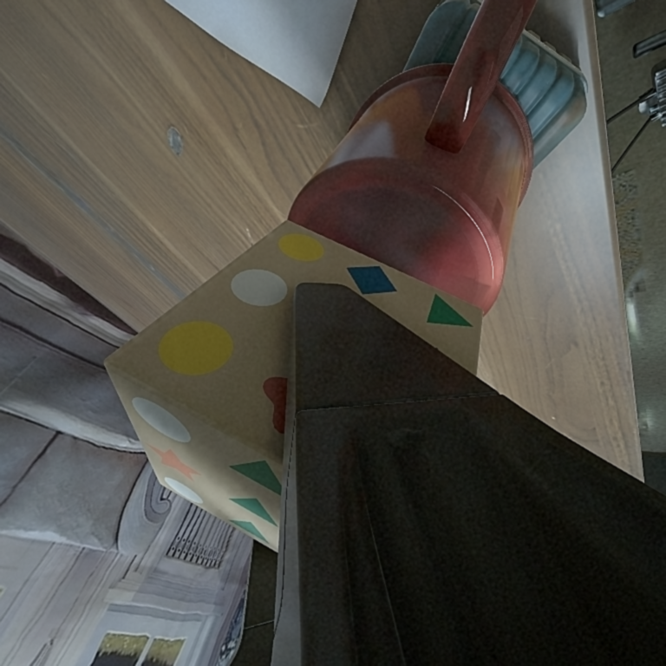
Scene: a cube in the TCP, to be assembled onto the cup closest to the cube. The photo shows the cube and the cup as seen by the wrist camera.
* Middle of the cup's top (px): (380, 274)
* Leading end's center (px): (351, 332)
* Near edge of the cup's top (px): (430, 172)
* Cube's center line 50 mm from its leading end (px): (271, 477)
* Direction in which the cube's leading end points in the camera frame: [0.38, -0.61, 0.69]
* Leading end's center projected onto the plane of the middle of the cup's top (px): (379, 275)
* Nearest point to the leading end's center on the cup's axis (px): (353, 332)

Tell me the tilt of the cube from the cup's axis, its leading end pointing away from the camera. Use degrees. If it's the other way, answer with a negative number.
+10

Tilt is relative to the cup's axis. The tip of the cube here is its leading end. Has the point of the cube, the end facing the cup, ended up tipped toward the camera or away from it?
Away from it
